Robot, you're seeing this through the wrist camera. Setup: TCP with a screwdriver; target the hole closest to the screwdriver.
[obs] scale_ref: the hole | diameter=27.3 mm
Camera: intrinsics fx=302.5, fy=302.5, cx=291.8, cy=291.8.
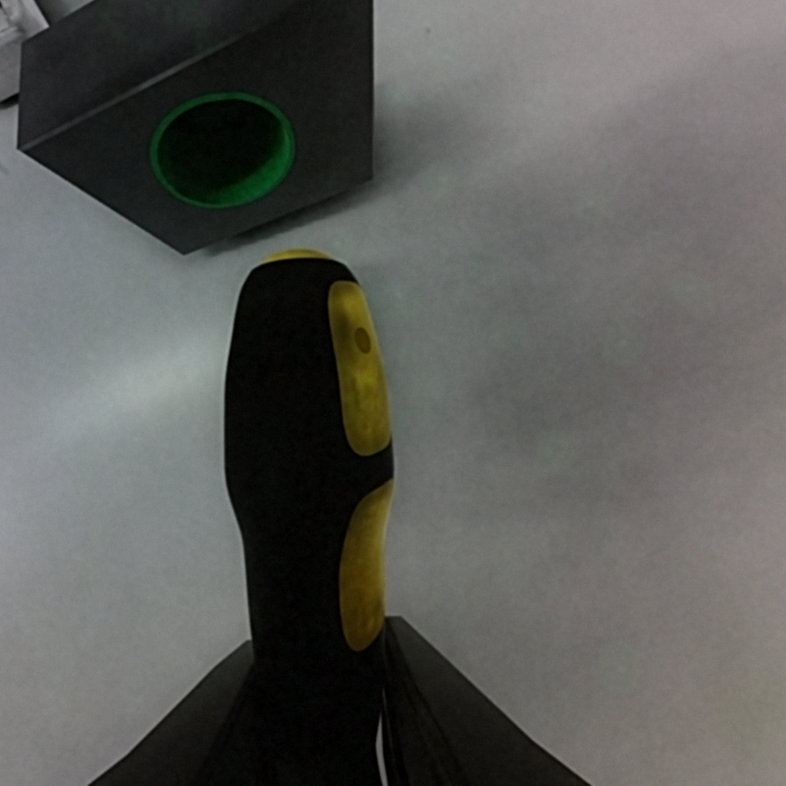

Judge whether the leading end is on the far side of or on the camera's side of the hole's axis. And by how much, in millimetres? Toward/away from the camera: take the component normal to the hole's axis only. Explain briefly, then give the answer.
Leading end at [297, 252], hole at [227, 161]
Gap along the axis ≈ 26.4 mm
Pushed straight in, it lands at [261, 139]
Its miss has a component of 12.5 px towards the camera
Scale that way ≈ 3.86 px/mm
Offset = 12.5 / 3.86 = 3.2 mm
Final answer: camera's side, 3.2 mm
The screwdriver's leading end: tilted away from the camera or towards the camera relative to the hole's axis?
towards
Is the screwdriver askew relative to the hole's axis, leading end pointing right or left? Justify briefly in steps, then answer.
Leading end at [297, 252]
50 mm back along its center line: [314, 578]
If it were straight, that would be at [412, 616]
The difference has a component of 85.3 px left
At about 7.5 px/mm, that's 85.3 / 7.5 = 11.4 mm
Its rear end leans asin(11.4 / 50) = 13° that way, so its leading end points right
Final answer: right
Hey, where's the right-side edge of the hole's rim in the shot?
[290, 144]
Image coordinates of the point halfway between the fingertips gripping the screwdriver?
[322, 689]
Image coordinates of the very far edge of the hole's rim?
[242, 201]
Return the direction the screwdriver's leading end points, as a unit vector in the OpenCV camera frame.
[-0.05, -0.99, 0.15]
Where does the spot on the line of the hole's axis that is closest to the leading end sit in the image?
[255, 272]
